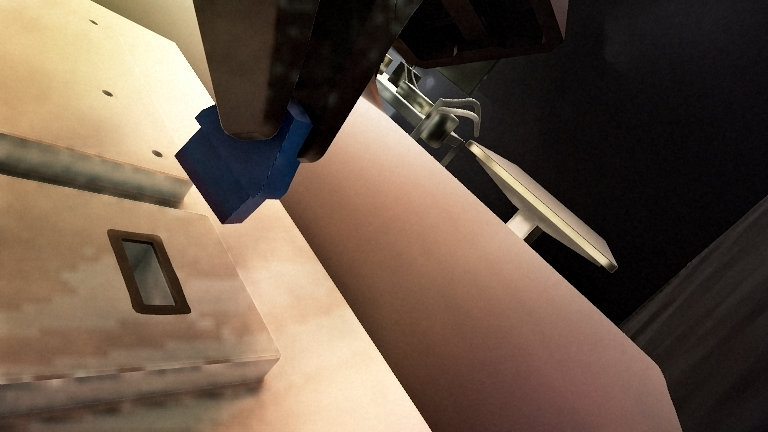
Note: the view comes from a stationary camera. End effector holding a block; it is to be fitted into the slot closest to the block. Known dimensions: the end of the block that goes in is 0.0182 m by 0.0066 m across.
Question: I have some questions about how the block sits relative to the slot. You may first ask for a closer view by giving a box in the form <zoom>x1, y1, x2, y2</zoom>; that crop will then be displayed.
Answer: <zoom>0, 40, 360, 400</zoom>
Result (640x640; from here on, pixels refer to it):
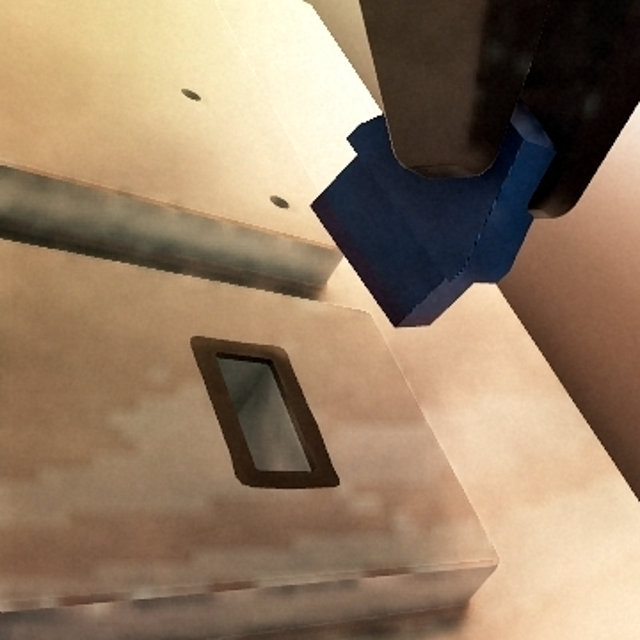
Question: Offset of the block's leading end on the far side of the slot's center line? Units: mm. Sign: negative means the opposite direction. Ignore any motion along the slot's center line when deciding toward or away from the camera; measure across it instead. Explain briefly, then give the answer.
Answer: Leading end at [370, 266], slot at [264, 410]
Gap along the axis ≈ 21.7 mm
Pushed straight in, it lands at [281, 397]
Its miss has a component of 19.7 px away from the camera
Scale that way ≈ 5.14 px/mm
Offset = 19.7 / 5.14 = 3.8 mm
Answer: 3.8
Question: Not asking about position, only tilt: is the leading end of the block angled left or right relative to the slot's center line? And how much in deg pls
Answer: Left, 9 degrees
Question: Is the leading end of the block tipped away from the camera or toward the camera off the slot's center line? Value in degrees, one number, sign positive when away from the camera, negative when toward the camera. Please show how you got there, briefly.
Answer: If it were straight, the block would be seen about 64° from end-on
It's seen about 62° from end-on
Its rear end leans 64 - 62 = 2° toward the camera, so its leading end points away from the camera
Answer: 2
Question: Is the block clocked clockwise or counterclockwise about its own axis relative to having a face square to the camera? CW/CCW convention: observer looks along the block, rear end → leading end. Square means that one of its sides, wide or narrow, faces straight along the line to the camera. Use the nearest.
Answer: Clockwise
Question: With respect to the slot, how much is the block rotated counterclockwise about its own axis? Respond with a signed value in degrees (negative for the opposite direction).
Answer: 20
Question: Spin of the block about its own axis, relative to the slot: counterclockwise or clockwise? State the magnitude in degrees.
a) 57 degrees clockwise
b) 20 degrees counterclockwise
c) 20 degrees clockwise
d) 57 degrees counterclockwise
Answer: b
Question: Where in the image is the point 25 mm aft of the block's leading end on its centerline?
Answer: [515, 119]
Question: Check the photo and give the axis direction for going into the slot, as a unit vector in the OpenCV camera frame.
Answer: [-0.62, 0.74, 0.28]
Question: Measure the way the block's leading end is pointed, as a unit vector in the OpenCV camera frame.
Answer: [-0.73, 0.63, 0.26]
